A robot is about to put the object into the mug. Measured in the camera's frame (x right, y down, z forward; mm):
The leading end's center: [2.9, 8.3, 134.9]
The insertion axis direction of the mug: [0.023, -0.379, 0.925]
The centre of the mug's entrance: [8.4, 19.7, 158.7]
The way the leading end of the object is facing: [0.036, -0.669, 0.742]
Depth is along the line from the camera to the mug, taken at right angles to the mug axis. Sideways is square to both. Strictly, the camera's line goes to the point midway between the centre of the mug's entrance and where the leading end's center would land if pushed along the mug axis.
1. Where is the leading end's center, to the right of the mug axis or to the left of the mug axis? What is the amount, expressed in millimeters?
left, 4.4 mm
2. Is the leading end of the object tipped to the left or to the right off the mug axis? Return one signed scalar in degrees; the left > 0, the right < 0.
-2
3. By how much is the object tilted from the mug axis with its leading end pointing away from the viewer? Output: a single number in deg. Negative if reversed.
-20
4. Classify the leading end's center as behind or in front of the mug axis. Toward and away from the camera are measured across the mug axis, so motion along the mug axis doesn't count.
in front
